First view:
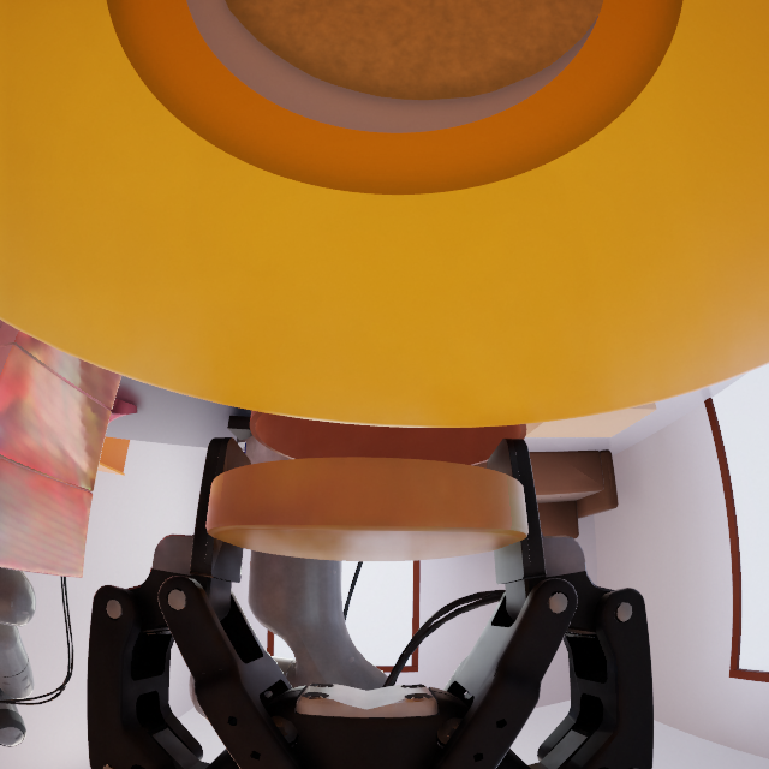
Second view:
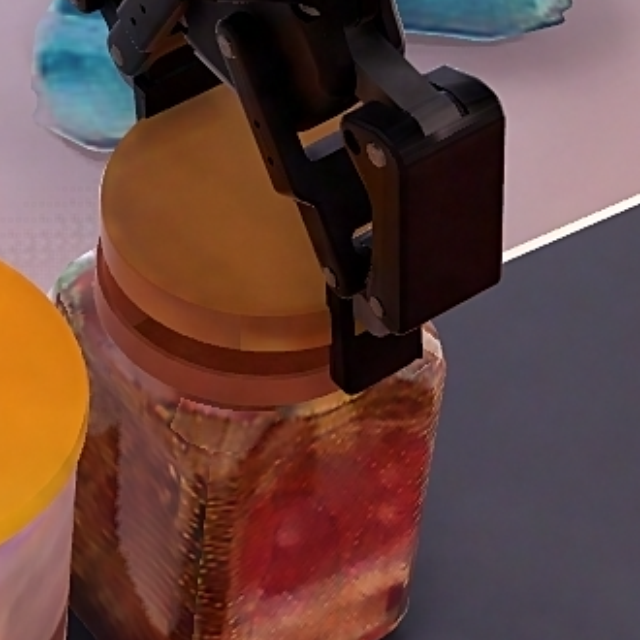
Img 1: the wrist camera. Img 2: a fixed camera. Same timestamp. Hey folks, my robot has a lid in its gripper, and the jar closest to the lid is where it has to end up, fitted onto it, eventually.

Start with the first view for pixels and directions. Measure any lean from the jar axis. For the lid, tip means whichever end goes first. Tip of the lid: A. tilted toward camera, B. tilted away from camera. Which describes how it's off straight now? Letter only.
B
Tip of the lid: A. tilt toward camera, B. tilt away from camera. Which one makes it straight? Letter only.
A
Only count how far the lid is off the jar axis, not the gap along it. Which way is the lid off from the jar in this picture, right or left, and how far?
Left, 4.9 mm
